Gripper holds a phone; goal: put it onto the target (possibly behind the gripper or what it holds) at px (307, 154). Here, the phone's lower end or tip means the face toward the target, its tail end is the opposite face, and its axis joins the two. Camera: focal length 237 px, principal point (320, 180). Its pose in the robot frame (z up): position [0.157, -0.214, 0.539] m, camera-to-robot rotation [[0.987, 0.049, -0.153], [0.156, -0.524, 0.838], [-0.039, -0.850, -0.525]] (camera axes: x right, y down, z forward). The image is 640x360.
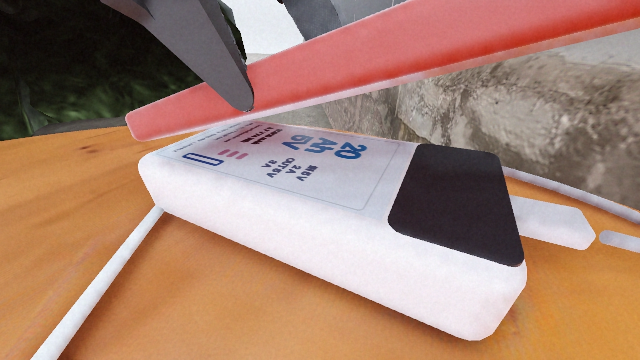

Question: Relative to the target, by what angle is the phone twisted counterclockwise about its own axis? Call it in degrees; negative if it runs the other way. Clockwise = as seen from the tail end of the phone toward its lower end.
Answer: 1.5
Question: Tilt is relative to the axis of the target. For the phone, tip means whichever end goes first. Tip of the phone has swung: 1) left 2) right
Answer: 2
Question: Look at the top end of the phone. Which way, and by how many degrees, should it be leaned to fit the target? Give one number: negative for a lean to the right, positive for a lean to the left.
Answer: -10.6°
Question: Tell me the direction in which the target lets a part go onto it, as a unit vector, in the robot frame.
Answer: [0.00, 0.00, -1.00]
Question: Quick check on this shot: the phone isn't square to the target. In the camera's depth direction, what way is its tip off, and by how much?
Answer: Toward the camera, 14.2°
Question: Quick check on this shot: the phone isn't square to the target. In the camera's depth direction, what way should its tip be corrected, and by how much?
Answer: Away from the camera, 14.2°
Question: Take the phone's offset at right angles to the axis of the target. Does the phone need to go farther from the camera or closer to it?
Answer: Farther from the camera, by 6.1 mm.
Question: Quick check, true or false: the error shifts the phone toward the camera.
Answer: True
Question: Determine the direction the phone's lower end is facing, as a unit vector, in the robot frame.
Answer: [0.21, -0.22, -0.95]
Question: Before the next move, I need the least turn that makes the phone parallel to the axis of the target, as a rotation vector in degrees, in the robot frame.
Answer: [13, 12, 0]
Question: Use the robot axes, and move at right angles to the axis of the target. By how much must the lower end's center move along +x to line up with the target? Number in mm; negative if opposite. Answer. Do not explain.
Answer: -21.9
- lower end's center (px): (362, 91)
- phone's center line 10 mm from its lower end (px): (357, 60)
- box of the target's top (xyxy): [134, 116, 533, 278]
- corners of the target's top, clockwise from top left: (134, 156), (237, 116), (499, 152), (533, 278)
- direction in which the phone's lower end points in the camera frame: [0.21, 0.94, 0.29]
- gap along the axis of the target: 26.5 mm
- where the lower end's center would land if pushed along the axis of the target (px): (359, 160)
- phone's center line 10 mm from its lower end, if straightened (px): (364, 59)
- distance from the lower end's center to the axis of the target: 22.2 mm
